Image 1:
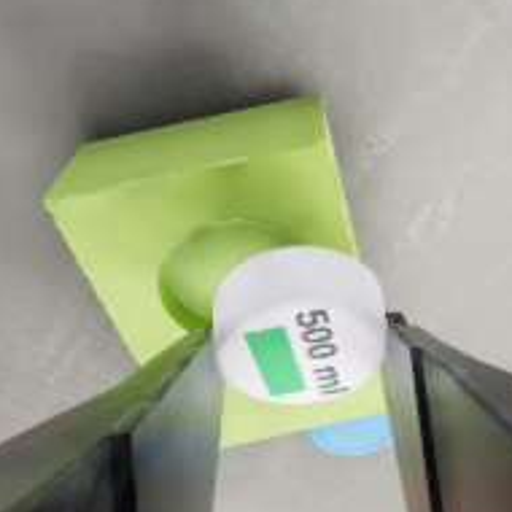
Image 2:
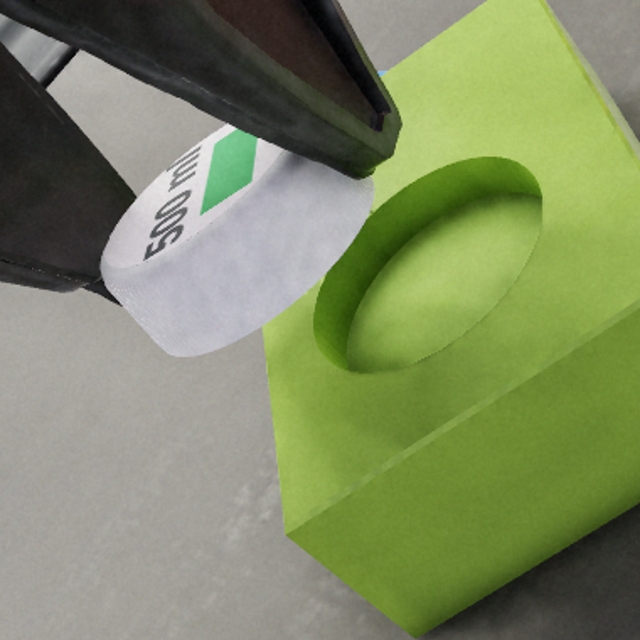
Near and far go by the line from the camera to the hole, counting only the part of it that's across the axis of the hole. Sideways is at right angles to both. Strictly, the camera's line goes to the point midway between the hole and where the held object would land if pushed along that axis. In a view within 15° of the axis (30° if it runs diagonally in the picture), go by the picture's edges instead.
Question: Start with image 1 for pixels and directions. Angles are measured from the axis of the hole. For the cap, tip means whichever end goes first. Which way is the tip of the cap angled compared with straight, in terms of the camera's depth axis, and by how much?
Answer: Toward the camera, 8.2°
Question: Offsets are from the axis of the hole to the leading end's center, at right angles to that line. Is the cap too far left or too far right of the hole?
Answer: right
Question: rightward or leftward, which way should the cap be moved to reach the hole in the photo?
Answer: leftward
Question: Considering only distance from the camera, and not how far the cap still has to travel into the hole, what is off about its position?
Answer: It is too close to the camera
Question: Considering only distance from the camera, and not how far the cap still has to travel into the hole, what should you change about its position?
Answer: Move it farther from the camera
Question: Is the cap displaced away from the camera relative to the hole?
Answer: No
